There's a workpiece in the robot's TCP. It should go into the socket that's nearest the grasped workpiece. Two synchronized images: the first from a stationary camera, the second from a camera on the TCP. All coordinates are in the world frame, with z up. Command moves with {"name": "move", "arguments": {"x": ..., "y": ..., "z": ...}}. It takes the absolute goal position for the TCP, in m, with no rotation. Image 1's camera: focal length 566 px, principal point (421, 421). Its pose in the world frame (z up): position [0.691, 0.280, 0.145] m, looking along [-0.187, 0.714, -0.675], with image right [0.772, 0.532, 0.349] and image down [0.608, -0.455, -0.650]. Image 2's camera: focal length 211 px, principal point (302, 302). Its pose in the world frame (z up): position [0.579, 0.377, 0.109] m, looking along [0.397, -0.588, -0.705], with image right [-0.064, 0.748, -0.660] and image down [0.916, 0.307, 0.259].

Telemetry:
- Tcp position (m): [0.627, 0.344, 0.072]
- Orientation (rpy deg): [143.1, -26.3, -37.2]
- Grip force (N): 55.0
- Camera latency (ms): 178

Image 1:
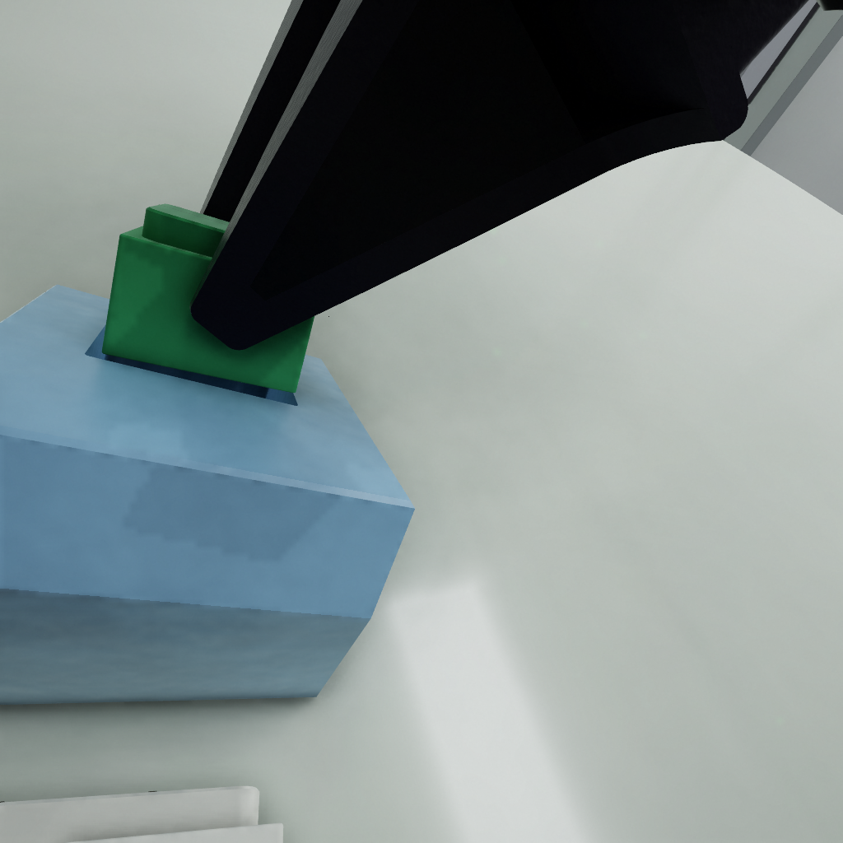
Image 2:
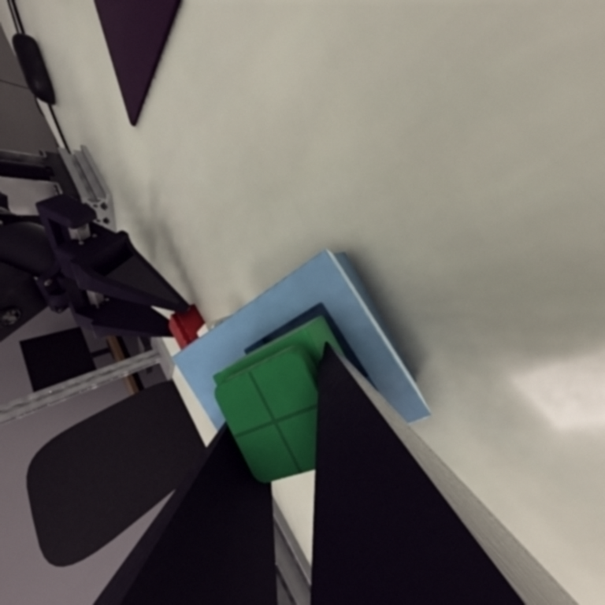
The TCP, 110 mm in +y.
{"name": "move", "arguments": {"x": 0.627, "y": 0.454, "z": 0.072}}
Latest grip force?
55.0 N
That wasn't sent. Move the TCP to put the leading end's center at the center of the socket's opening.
{"name": "move", "arguments": {"x": 0.626, "y": 0.343, "z": 0.070}}
